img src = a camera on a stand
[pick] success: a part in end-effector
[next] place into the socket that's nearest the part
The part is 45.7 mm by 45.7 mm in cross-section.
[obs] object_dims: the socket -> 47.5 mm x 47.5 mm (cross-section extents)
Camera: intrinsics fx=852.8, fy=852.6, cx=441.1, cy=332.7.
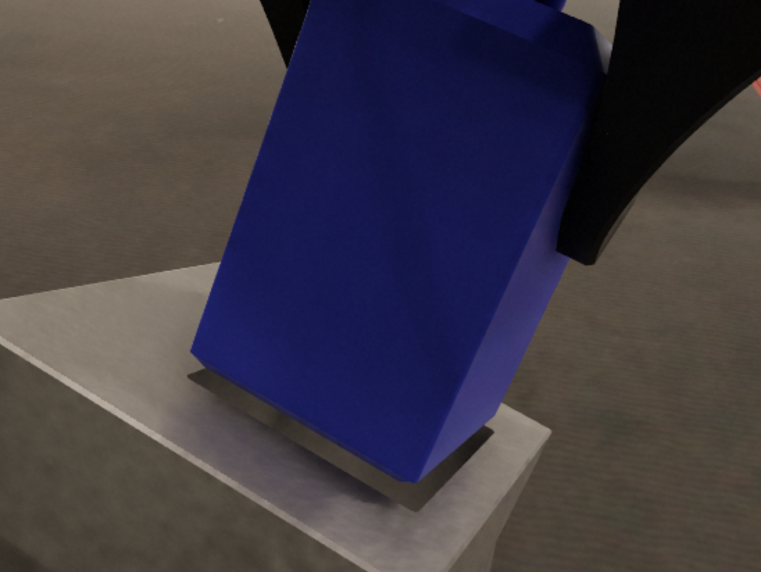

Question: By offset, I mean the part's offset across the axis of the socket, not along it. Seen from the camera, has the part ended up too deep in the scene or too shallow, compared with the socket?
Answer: Too shallow

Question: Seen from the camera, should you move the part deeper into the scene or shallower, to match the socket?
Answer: Deeper

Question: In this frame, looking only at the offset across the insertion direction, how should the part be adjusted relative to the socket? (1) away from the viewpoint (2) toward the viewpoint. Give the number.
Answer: 1

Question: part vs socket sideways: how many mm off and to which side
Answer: 1.3 mm, left

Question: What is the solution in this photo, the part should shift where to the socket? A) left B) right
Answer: B

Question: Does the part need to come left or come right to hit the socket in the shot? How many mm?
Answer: Right, 1.3 mm
